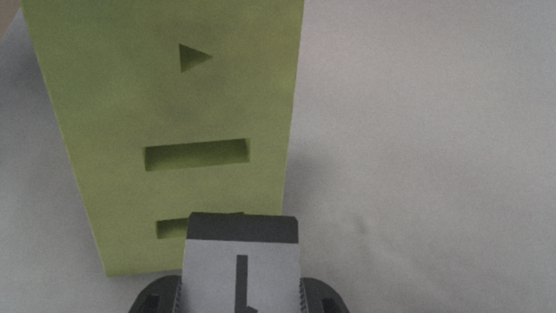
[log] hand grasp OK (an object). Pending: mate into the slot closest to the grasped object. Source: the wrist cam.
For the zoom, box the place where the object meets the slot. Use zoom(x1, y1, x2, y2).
zoom(30, 43, 300, 313)
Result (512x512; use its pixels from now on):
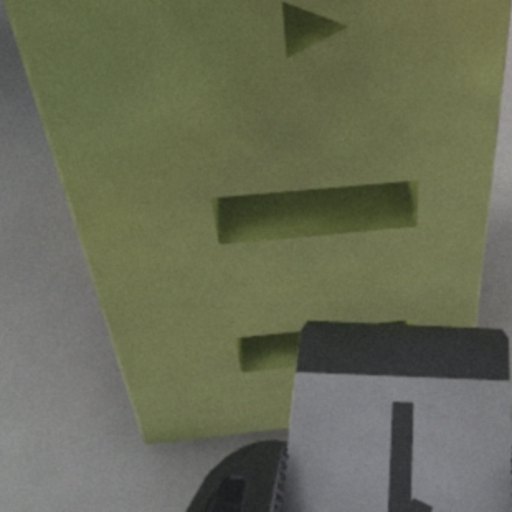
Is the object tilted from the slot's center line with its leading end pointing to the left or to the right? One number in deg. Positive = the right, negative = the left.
9
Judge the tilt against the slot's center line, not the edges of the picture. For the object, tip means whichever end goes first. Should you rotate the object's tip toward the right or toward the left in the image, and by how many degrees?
Toward the left, 9°
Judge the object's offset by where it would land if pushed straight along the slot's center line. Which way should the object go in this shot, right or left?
It should go left.
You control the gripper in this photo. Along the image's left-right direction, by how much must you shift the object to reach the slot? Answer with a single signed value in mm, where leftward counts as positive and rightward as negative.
+9.1 mm
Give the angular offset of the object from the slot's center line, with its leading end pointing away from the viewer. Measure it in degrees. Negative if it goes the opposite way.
7
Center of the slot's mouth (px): [317, 212]
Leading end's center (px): [404, 340]
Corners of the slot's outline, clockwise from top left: [211, 197], [418, 180], [417, 226], [219, 244]
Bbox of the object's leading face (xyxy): [303, 316, 506, 363]
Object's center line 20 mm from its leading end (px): [399, 473]
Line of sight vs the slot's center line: 50°
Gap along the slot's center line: 2.29 cm
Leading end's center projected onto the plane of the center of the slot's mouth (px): [383, 206]
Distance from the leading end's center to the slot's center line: 0.91 cm
